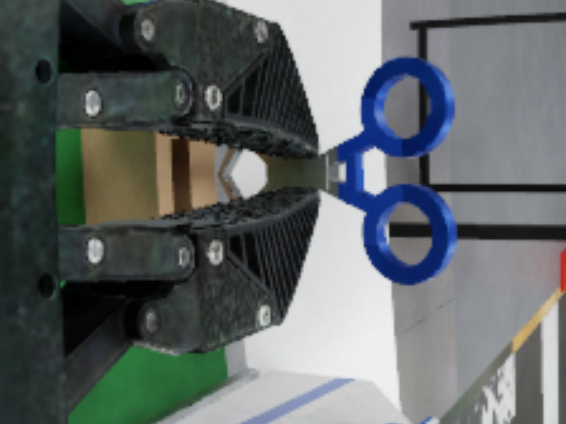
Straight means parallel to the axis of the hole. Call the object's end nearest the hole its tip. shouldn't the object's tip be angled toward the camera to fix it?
yes

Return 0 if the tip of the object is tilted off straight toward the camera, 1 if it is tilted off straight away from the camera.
1

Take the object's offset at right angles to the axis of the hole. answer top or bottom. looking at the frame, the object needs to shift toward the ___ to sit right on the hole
bottom

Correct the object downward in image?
Yes

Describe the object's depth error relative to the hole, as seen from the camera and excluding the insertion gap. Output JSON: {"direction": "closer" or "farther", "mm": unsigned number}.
{"direction": "farther", "mm": 16.8}

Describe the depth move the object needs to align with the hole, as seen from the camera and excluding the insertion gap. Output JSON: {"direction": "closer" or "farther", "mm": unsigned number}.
{"direction": "closer", "mm": 16.8}

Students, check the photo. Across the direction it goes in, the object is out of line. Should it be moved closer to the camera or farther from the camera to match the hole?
Closer
